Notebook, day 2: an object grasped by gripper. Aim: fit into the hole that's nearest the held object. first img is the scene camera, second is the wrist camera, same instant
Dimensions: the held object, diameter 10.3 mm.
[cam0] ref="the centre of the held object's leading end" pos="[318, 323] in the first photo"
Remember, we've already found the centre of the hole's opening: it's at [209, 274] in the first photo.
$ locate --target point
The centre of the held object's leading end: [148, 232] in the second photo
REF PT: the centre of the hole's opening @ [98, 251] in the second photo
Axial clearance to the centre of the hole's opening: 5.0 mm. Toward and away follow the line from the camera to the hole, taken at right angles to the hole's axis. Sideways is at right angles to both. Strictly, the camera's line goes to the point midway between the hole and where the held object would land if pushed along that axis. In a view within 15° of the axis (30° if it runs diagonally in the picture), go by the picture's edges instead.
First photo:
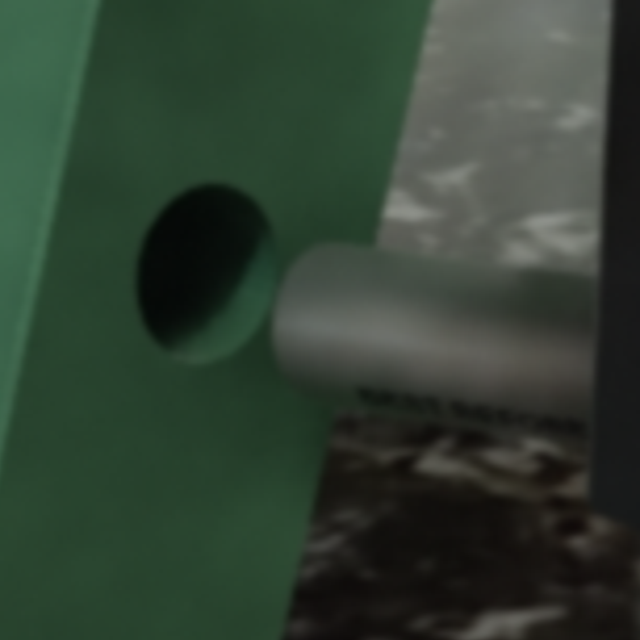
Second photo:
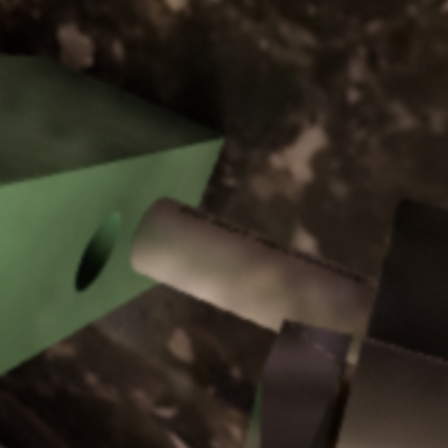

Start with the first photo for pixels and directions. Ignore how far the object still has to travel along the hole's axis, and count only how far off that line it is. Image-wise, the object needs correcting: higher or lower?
Higher

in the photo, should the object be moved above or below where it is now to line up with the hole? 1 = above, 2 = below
1

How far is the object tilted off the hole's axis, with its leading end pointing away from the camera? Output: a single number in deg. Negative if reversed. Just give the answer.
-5

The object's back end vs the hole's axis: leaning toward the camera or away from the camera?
Away

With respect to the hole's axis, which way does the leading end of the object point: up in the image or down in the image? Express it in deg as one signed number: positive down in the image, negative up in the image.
8

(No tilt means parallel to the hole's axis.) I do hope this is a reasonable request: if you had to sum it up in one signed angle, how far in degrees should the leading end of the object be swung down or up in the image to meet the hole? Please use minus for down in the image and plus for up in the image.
+8°

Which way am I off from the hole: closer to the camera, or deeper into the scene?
Deeper into the scene.

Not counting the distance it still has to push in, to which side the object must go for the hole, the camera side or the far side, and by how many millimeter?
To the camera side, 5.0 mm.

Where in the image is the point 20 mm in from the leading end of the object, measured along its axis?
[584, 361]

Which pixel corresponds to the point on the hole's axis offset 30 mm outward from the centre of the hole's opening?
[576, 391]

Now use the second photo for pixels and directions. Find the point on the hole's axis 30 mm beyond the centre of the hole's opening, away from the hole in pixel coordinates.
[303, 351]

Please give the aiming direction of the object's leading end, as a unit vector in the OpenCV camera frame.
[-0.90, -0.27, 0.35]

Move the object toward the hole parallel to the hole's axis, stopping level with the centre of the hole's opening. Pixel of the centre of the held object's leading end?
[115, 216]

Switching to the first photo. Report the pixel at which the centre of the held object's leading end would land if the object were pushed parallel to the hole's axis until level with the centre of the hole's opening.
[262, 304]

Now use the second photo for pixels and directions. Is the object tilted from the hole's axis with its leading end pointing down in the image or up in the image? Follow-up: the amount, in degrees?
Down, 3°

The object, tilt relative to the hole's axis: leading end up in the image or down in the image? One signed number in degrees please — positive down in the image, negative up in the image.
3
